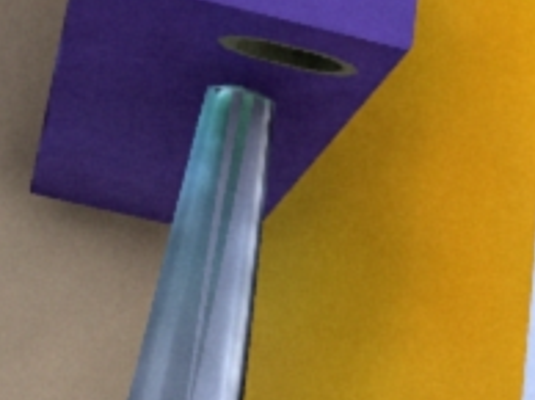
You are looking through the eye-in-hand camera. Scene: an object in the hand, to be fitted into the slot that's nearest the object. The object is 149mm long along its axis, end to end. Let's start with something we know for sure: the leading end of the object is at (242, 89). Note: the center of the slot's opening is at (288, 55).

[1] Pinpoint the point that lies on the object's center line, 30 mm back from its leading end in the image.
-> (194, 355)
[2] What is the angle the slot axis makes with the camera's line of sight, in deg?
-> 62.9°
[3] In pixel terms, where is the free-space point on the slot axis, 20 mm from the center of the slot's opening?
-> (261, 233)
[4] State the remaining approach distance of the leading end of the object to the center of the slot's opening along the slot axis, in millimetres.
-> 1.8 mm
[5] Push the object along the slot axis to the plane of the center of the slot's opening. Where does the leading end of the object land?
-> (245, 75)
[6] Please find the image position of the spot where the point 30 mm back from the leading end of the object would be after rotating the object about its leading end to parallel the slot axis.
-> (197, 356)
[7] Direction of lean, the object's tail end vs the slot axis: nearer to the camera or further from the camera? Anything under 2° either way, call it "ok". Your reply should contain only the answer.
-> ok
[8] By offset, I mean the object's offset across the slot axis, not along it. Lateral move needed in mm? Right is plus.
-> 4.3 mm
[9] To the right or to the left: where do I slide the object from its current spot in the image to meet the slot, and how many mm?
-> To the right, 4.3 mm
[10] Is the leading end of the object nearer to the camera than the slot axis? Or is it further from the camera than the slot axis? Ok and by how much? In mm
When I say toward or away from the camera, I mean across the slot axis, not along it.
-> Further, 6.2 mm
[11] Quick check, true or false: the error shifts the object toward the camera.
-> False
